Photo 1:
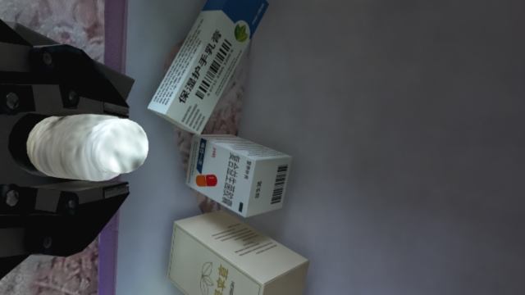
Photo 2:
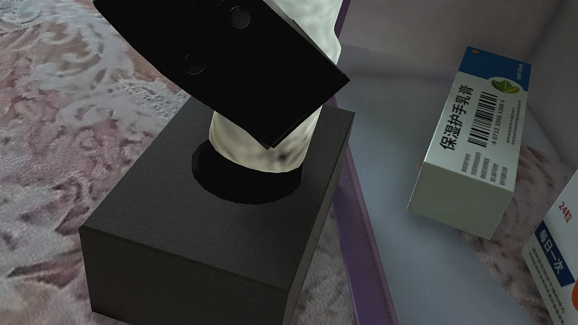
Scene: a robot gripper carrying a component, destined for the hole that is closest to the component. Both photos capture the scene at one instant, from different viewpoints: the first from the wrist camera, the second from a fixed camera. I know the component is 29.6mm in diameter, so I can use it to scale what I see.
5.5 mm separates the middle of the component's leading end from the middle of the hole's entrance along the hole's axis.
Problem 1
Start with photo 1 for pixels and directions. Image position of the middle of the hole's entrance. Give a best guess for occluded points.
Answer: (52,142)

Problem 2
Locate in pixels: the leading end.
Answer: (59,146)

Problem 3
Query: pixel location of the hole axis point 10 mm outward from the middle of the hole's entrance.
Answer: (58,147)

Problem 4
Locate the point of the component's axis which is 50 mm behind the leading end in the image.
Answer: (119,146)

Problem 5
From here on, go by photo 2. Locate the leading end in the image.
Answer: (254,152)

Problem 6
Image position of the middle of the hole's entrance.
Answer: (248,164)

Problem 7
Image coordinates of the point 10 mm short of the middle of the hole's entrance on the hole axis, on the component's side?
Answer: (250,139)

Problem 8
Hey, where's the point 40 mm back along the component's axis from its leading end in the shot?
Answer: (293,24)

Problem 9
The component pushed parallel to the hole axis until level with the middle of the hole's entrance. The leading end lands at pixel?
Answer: (253,166)

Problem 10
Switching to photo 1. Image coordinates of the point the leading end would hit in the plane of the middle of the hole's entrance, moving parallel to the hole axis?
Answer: (55,143)

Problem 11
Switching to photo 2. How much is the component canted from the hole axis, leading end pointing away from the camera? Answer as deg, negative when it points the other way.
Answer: -16

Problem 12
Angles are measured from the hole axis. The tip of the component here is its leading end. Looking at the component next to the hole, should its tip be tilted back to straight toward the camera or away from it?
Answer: Its tip should be tilted back away from the camera.

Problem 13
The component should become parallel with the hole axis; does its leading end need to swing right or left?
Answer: Right

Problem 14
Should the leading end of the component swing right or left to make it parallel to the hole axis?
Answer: Right

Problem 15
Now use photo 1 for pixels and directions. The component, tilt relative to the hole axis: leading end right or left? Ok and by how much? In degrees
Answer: Left, 14°

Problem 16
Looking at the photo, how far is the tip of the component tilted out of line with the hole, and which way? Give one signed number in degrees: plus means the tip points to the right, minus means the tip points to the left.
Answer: -14°
